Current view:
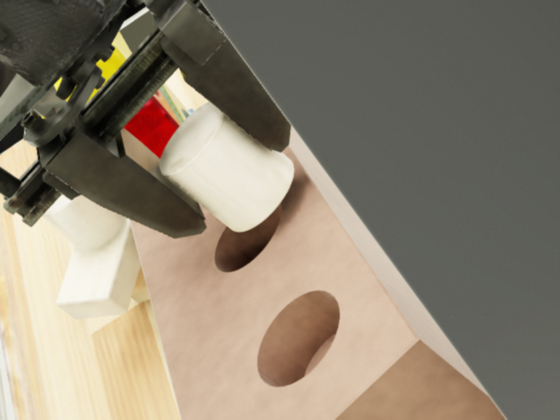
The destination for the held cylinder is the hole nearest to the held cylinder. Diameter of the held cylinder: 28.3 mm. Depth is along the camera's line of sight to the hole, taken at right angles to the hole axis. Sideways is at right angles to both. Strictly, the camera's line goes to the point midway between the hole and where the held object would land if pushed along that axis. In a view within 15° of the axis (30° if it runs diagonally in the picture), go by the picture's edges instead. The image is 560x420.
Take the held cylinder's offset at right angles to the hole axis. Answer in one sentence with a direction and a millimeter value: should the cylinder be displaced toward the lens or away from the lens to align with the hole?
It should be displaced 4.7 mm away from the lens.

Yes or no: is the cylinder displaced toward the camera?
Yes

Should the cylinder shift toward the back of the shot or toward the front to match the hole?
Toward the back

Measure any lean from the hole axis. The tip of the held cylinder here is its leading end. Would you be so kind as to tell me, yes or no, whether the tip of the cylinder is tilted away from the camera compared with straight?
No

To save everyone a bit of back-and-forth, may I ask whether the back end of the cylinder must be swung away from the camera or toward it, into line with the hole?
Toward

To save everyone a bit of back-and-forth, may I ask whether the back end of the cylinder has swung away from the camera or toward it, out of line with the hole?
Away

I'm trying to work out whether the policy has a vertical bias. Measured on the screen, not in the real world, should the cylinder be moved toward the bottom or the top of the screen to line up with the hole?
Bottom

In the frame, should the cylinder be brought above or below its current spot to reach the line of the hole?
Below

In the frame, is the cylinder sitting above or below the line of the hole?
Above
